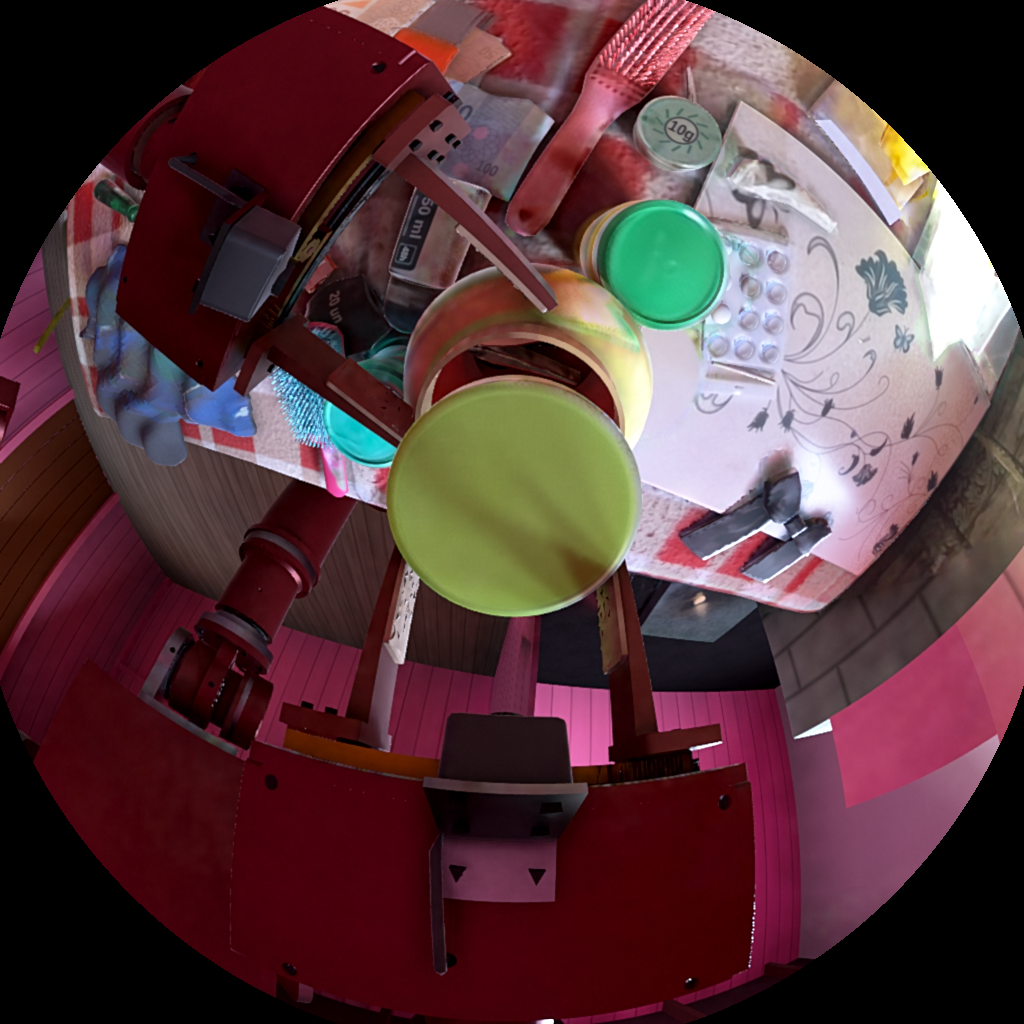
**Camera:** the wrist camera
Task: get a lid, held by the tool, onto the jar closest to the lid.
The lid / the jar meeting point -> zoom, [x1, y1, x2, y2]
[290, 210, 730, 650]
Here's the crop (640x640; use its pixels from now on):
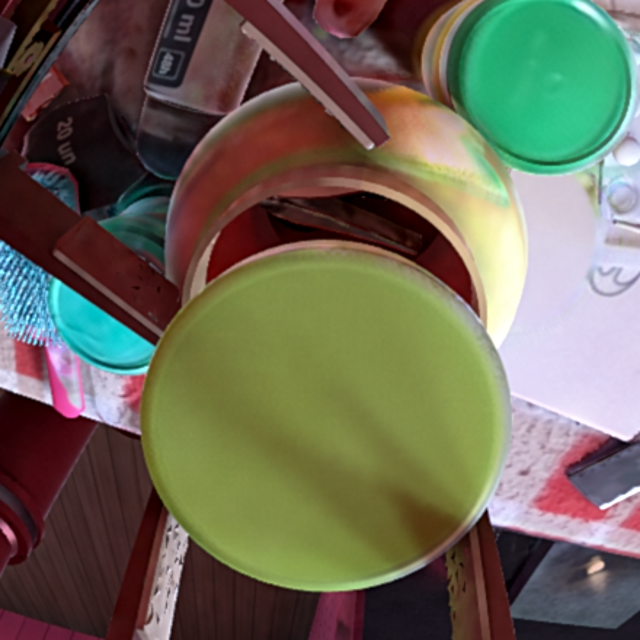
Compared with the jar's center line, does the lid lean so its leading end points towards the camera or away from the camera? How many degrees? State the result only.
away, 17.4 degrees
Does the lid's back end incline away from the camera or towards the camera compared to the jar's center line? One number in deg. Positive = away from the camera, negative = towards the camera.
-17.4
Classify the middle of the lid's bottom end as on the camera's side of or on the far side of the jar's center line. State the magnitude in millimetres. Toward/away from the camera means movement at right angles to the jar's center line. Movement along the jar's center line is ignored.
far side, 14.4 mm
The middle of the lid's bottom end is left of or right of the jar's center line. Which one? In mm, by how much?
right, 1.9 mm
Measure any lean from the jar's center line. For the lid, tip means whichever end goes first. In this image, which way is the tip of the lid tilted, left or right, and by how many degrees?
Left, 2.9 degrees
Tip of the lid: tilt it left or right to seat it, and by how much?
Right by 2.9°
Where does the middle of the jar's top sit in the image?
(332, 330)
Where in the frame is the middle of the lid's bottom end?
(326, 416)
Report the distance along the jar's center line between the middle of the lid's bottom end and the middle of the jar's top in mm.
16.7 mm
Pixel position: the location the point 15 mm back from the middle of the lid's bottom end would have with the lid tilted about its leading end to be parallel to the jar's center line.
(320, 458)
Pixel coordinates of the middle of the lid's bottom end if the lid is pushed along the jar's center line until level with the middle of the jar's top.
(332, 377)
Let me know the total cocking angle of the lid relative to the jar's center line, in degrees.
17.7 degrees
